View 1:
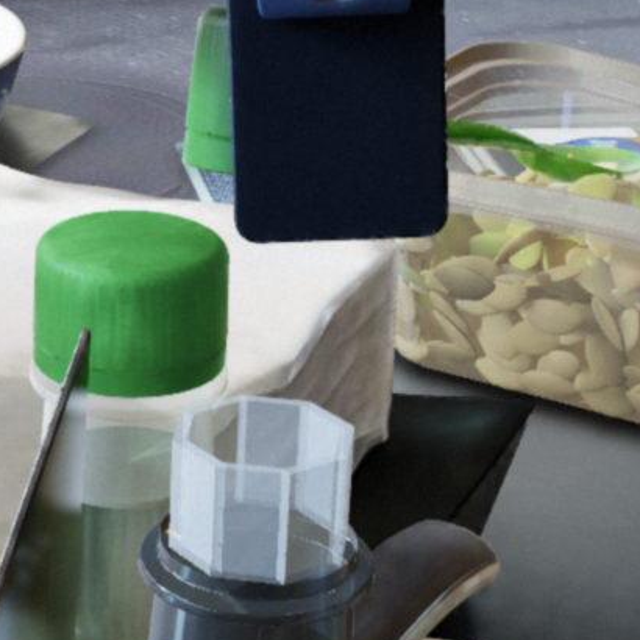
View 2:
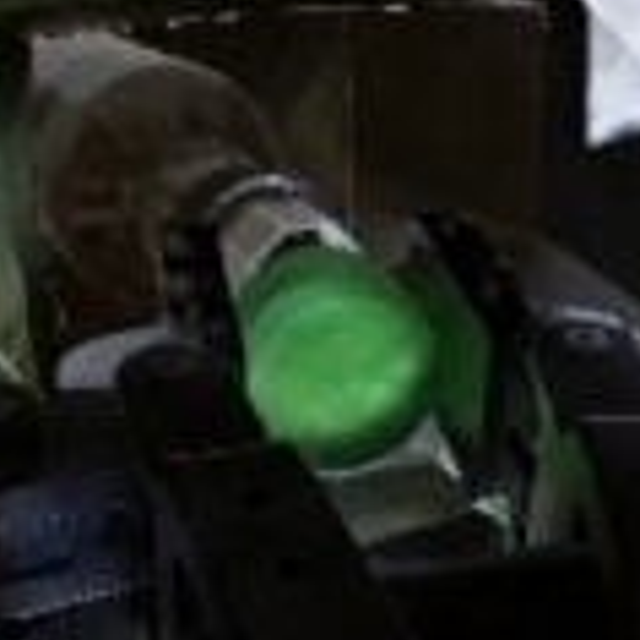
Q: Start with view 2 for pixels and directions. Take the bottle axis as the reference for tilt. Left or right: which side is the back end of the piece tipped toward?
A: Left
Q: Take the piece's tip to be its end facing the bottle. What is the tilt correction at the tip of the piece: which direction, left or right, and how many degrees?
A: Left, 15.1°
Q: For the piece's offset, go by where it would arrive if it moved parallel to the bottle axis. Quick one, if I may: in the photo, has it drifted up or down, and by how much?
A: Up, 1.3 mm
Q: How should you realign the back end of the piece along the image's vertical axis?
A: Tilt it down
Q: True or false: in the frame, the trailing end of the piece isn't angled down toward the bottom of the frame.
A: True
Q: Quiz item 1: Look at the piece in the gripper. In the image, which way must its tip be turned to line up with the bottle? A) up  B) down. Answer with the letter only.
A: A
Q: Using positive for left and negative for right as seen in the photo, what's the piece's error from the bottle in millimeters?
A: +10.2 mm
